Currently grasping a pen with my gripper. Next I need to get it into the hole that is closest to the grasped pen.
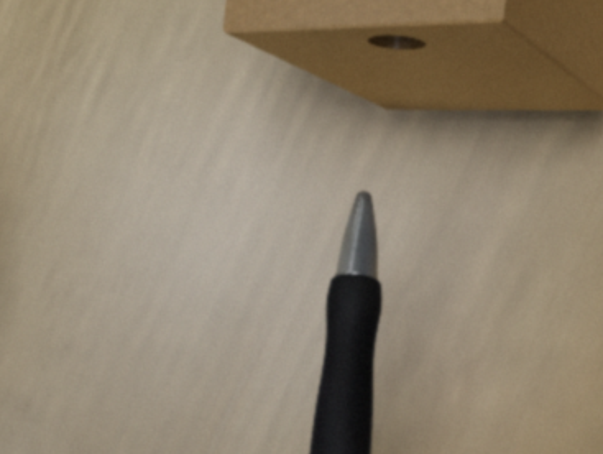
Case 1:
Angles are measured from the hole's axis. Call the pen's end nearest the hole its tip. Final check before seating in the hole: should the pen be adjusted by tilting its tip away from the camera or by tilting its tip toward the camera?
It should be adjusted by tilting its tip 15° toward the camera.
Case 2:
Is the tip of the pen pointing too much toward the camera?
No
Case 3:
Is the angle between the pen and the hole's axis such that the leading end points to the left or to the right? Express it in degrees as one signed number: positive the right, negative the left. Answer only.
-1
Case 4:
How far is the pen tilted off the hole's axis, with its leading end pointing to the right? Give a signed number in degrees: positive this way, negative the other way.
-1
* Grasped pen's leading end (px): (364, 193)
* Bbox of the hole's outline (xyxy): [367, 35, 425, 49]
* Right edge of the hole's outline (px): (426, 44)
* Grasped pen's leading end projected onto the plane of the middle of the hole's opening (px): (381, 40)
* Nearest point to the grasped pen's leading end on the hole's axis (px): (379, 195)
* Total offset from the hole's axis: 3.1 mm
